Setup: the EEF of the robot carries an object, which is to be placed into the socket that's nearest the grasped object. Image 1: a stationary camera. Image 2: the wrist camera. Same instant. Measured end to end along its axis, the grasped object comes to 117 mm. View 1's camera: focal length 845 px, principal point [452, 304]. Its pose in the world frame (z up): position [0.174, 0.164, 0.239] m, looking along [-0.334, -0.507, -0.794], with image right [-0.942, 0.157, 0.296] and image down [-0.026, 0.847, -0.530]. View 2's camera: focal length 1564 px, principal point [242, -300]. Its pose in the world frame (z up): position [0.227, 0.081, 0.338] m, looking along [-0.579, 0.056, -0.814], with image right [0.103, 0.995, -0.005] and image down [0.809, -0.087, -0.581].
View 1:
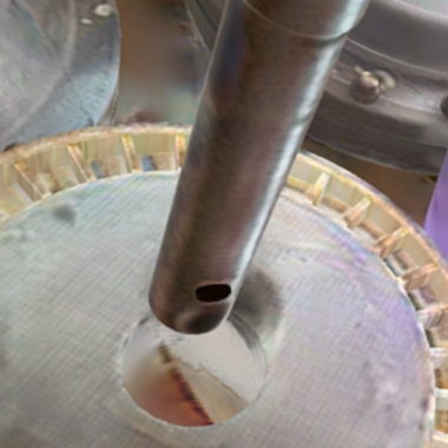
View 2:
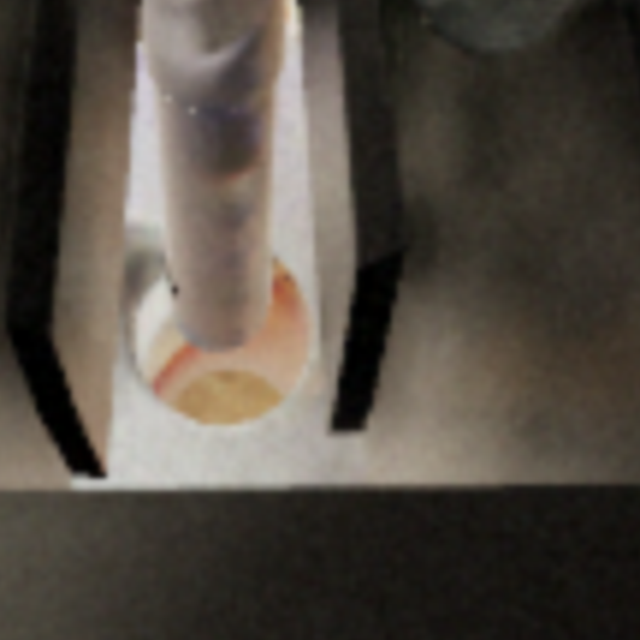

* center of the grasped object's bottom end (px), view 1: [190, 300]
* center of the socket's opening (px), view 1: [195, 362]
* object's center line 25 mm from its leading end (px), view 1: [219, 215]
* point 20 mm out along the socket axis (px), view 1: [201, 308]
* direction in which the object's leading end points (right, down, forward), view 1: [-0.41, 0.51, 0.76]
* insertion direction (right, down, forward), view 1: [-0.30, 0.53, 0.79]
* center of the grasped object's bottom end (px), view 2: [220, 303]
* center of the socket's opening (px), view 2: [222, 328]
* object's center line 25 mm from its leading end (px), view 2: [218, 225]
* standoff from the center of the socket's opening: 22.1 mm
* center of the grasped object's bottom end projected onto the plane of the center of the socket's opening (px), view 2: [222, 342]
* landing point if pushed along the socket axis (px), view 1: [184, 361]
